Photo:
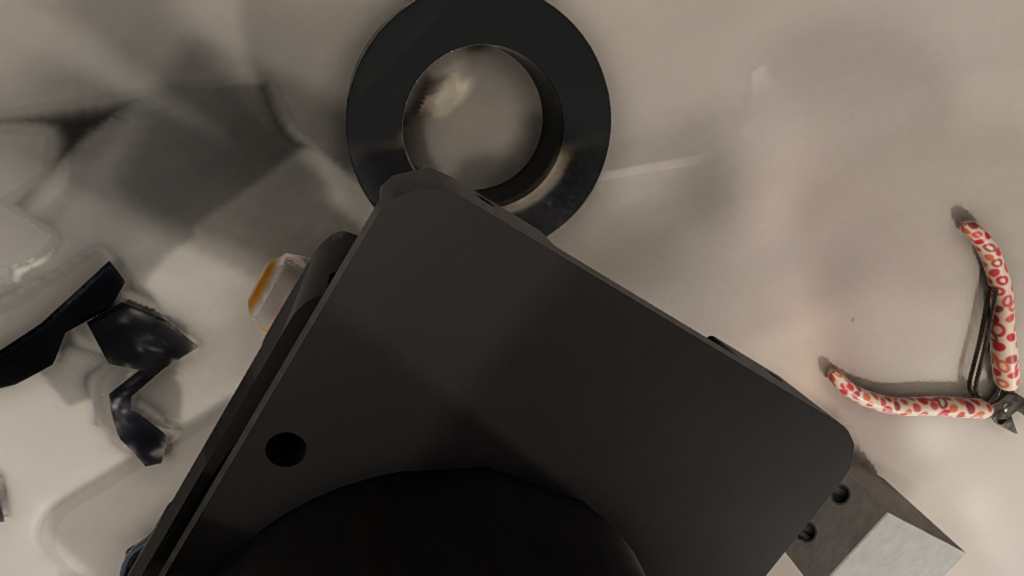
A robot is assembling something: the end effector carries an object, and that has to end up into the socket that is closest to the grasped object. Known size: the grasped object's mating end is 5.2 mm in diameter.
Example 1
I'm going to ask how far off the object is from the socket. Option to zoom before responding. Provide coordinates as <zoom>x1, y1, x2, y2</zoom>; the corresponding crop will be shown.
<zoom>770, 476, 870, 576</zoom>
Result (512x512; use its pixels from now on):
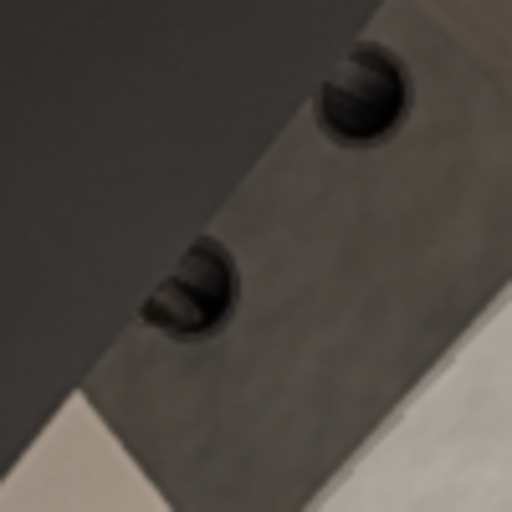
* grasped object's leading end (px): x=193, y=317
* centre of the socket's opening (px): x=192, y=288
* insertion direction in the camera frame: [0.81, 0.44, 0.38]
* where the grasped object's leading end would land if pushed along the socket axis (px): x=221, y=330

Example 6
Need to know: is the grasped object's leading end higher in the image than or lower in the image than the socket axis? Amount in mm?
1.8 mm lower

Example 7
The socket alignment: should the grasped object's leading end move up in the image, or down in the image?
up

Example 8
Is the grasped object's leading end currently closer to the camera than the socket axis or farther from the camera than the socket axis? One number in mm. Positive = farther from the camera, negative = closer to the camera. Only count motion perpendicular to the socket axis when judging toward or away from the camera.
-3.2

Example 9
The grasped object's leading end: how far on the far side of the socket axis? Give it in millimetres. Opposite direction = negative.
-3.2
